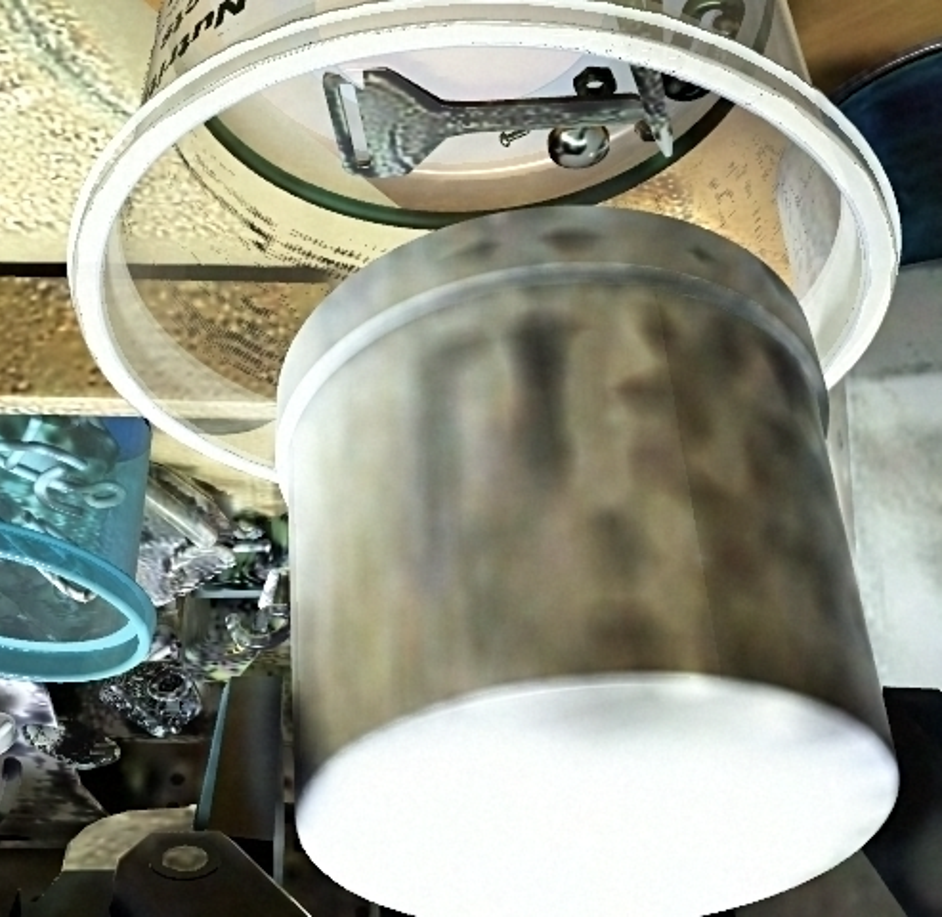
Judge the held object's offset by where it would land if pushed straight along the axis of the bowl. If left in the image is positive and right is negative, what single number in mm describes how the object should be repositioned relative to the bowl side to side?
+10 mm

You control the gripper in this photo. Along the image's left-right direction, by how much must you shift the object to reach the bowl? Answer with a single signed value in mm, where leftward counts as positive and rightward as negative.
+10 mm

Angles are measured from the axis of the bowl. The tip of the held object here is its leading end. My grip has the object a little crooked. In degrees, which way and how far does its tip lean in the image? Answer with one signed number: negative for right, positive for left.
3°

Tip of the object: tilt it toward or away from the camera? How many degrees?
Toward, 9°

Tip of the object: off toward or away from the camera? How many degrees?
Away, 9°

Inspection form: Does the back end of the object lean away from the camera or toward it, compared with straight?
The back end leans 9° toward the camera.

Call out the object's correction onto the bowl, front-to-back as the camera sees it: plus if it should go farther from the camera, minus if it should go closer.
+6 mm

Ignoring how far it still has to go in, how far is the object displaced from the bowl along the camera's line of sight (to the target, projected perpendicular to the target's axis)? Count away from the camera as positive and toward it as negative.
-6 mm

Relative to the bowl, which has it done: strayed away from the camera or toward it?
toward
